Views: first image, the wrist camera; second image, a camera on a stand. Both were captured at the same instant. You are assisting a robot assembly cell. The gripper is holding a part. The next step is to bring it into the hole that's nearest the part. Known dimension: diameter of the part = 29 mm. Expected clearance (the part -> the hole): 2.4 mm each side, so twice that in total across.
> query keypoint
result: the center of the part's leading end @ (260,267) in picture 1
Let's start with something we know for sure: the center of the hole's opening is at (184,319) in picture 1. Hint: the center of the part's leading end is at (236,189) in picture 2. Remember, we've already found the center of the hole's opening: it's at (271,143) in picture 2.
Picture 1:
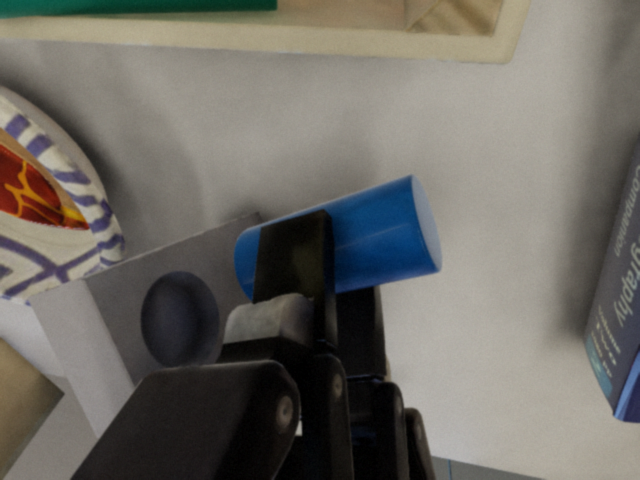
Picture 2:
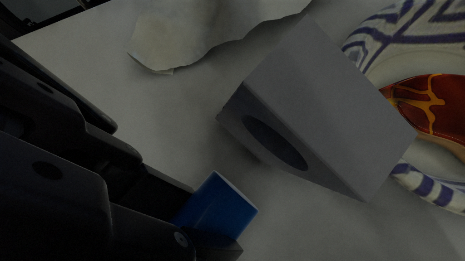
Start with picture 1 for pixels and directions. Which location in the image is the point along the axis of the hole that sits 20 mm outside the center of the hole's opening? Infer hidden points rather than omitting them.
(229,309)
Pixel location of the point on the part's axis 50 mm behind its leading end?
(394,231)
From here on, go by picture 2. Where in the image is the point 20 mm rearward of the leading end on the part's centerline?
(208,222)
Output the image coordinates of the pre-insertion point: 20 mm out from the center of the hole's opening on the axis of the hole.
(239,180)
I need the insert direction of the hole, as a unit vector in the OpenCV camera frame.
[0.67, -0.73, 0.14]
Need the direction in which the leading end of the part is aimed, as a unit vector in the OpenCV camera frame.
[0.66, -0.74, 0.16]
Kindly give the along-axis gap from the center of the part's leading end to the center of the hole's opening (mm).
24.7 mm
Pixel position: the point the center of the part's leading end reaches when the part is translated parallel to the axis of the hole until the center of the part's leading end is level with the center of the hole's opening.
(268,151)
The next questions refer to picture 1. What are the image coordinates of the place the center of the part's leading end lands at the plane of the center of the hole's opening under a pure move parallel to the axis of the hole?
(209,280)
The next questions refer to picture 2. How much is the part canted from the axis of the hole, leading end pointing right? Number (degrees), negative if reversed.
-1
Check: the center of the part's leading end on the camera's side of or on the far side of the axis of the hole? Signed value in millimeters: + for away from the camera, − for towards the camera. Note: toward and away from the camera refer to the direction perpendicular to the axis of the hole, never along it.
19.2
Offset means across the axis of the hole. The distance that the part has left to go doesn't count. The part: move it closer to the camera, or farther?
Closer
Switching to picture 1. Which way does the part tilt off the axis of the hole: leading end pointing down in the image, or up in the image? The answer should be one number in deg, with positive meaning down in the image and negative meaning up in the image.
0
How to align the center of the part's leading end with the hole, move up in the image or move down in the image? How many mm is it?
down, 11.5 mm
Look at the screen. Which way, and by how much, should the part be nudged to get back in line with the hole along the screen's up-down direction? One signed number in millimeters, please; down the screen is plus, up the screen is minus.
+11.5 mm
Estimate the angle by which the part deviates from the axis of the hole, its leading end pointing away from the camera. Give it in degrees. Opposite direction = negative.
1
